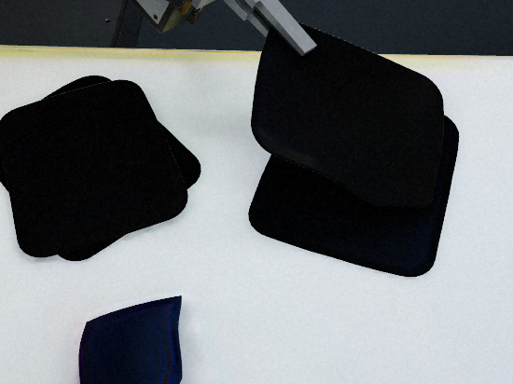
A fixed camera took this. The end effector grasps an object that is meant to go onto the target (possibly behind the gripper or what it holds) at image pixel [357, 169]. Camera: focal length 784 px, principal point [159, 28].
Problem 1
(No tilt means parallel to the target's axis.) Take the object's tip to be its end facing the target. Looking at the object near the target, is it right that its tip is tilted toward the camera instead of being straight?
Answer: No
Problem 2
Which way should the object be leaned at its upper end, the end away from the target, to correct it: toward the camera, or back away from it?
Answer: Back away from it
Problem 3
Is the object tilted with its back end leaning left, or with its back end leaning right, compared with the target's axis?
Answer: right
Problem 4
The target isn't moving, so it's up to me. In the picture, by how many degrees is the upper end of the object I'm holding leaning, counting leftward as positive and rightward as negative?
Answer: -26°
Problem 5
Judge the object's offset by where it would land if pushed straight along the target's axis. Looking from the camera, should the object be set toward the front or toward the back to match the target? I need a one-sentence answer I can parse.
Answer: It should be set toward the front.
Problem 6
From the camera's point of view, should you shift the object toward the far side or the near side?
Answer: The near side
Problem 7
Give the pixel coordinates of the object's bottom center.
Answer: [349, 113]
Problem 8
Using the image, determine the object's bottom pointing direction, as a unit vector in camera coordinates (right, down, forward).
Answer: [-0.32, 0.59, 0.74]
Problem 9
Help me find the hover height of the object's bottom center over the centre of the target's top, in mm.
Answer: 33.0 mm
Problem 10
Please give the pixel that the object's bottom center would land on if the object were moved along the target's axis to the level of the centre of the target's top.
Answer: [346, 146]
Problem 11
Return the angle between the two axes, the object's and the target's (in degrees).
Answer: 26°
